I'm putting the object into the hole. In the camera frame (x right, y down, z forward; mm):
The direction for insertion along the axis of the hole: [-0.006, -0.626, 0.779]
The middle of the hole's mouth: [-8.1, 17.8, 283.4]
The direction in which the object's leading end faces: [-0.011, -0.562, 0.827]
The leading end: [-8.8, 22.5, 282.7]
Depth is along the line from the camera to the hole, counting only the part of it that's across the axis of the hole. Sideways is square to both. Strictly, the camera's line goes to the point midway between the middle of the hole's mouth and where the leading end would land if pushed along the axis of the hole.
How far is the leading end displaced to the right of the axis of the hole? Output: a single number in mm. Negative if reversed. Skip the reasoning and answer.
-1

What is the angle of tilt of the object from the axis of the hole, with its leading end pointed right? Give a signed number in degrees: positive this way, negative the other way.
0

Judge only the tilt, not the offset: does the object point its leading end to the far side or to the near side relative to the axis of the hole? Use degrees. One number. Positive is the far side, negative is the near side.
5

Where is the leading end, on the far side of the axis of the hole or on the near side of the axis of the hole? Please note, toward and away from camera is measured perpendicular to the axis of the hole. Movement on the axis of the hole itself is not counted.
Far side
